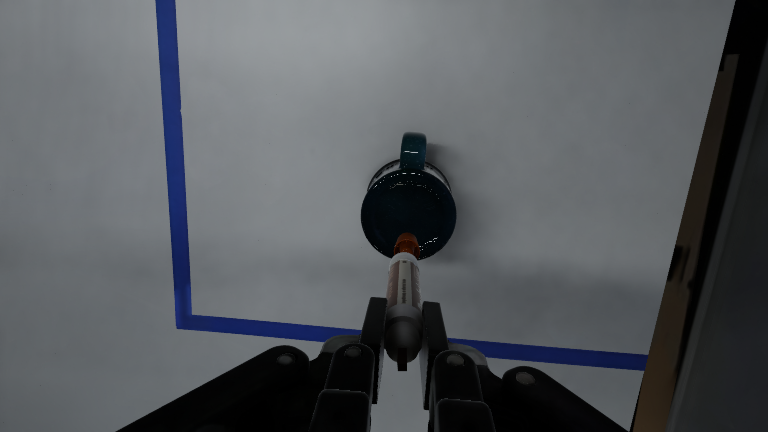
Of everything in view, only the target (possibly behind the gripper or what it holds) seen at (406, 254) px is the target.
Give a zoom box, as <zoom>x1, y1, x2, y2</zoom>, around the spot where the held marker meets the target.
<zoom>360, 220, 460, 320</zoom>
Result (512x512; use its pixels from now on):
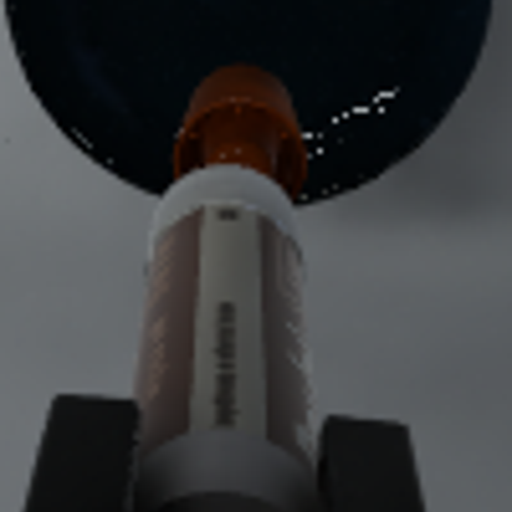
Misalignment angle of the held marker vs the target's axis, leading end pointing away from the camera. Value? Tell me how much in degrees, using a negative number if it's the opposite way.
4
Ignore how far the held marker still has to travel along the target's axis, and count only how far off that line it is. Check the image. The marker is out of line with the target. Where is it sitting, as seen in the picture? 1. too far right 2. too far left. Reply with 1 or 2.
2
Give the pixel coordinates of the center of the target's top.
[239, 176]
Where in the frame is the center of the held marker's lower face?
[225, 236]
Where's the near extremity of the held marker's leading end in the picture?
[226, 163]
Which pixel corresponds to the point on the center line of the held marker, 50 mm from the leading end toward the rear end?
[223, 388]
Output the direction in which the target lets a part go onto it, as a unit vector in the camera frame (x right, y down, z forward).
[0.06, -0.23, 0.97]
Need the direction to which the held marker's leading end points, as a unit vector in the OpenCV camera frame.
[0.06, -0.16, 0.99]
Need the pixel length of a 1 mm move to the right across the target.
7.6
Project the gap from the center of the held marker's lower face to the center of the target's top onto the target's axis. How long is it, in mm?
23.3 mm
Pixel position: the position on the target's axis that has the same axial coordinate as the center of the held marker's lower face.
[239, 239]
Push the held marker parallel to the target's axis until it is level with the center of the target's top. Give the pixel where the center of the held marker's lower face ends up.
[227, 173]
